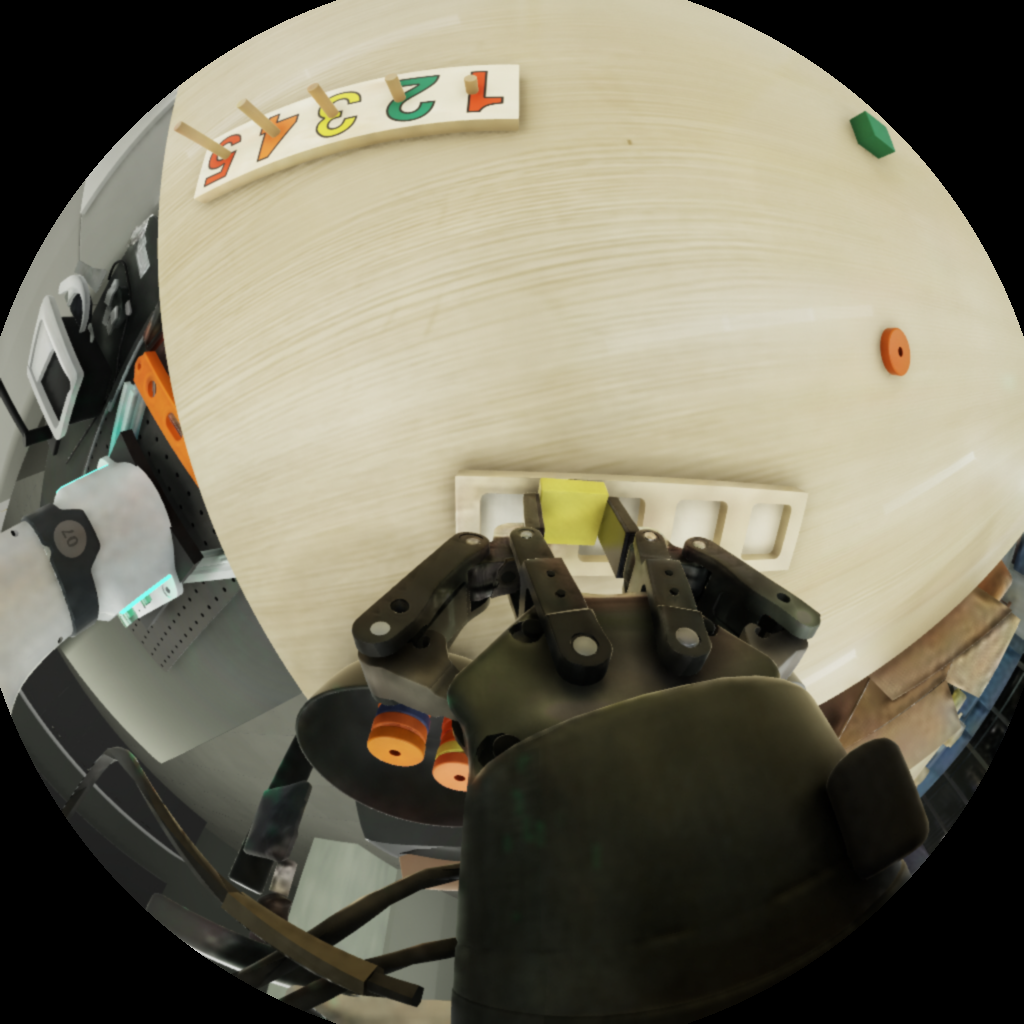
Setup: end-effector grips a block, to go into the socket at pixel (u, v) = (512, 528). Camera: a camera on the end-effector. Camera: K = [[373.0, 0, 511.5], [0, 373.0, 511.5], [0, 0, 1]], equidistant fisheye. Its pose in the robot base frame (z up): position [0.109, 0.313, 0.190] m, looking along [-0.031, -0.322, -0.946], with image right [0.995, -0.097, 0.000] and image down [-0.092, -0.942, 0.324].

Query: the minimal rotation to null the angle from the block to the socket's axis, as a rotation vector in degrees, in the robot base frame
[-19, 1, 0]
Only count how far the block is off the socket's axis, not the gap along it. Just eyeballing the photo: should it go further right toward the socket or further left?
It should go further left.
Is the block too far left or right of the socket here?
right
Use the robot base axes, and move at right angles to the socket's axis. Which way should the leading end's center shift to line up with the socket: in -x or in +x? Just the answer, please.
-x
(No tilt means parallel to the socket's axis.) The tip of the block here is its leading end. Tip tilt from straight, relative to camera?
18.5° toward the camera.
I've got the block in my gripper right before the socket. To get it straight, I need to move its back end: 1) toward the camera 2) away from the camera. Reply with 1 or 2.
1
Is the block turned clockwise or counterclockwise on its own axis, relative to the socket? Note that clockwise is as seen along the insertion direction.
Clockwise
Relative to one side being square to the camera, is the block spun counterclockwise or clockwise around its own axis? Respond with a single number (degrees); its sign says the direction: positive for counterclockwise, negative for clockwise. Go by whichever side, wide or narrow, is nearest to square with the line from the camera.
-19.1
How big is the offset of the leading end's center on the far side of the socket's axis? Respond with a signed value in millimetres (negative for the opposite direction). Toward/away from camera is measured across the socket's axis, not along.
-8
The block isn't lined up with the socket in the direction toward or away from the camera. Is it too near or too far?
Too near
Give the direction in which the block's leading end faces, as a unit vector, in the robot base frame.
[0.02, 0.32, -0.95]
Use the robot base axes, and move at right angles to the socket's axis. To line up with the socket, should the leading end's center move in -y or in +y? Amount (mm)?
-y, 12 mm
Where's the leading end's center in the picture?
[567, 506]
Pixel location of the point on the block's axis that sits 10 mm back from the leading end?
[570, 519]
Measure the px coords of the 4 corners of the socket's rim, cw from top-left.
[479, 492], [548, 495], [543, 561], [479, 559]
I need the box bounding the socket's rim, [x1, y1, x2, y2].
[479, 492, 548, 561]
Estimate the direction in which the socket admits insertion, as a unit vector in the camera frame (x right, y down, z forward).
[0.00, -0.32, 0.95]
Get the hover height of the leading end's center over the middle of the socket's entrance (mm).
7 mm
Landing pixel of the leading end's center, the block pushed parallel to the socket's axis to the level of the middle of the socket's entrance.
[565, 501]
